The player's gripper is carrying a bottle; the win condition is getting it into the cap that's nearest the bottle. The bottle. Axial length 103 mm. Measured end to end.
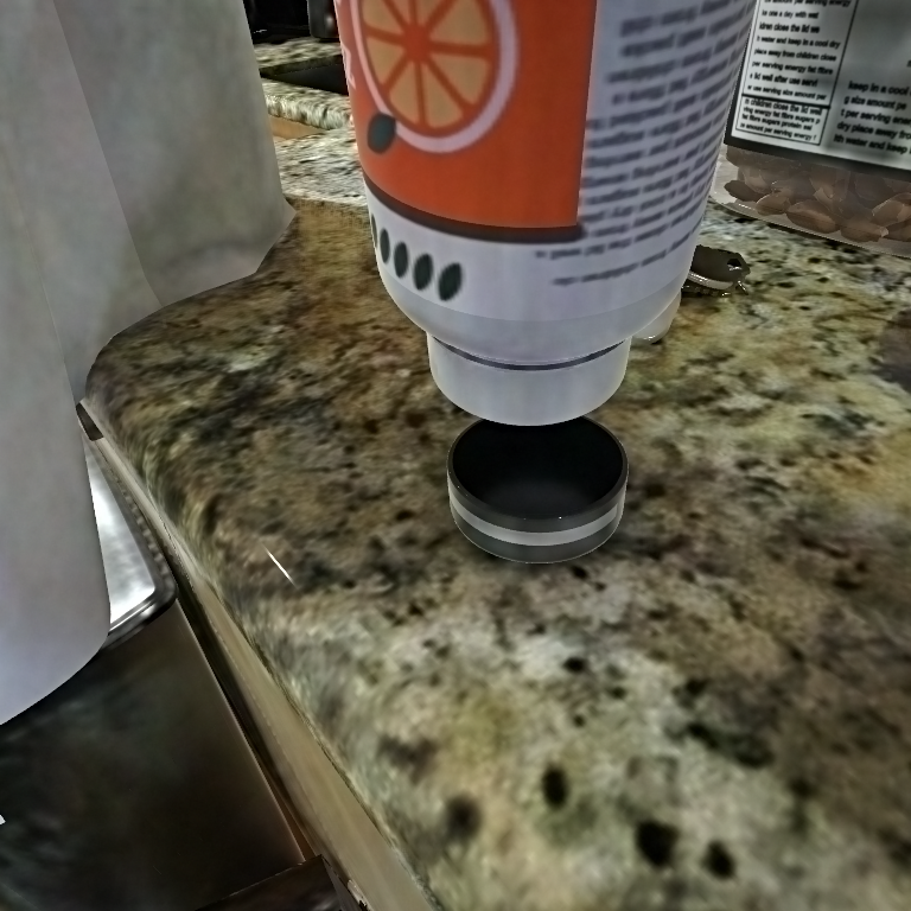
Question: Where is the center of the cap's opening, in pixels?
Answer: (536, 456)

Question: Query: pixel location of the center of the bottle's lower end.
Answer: (526, 355)

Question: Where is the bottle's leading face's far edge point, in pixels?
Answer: (528, 296)

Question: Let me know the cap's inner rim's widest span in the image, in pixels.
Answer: 170

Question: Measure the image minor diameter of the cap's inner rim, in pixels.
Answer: 105

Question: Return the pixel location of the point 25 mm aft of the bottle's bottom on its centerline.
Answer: (531, 235)

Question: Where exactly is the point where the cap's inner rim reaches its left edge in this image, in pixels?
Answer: (452, 455)

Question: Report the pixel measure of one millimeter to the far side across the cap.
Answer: 2.8

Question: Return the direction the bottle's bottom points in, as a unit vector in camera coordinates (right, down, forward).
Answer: [0.05, 0.65, 0.75]

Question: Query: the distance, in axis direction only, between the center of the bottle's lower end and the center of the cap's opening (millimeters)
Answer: 28.5

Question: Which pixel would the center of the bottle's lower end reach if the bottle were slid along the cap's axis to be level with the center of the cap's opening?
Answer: (525, 470)

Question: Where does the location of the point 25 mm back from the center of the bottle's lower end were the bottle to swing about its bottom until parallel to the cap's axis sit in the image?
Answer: (528, 222)

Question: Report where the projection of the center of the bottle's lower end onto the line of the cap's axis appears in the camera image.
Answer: (539, 342)

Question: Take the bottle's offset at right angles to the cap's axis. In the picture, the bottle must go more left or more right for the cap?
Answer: More right

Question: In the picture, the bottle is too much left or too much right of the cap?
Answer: Too much left

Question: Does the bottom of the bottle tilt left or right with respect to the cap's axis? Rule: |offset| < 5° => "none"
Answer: none

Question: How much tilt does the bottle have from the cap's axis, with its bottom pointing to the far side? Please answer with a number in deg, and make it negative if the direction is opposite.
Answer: 11

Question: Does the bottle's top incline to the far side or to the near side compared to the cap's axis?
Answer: Near side

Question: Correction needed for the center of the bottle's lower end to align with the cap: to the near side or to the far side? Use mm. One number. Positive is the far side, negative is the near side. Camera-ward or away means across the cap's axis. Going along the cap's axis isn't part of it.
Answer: 5.0

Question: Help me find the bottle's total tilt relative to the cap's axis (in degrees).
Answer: 11
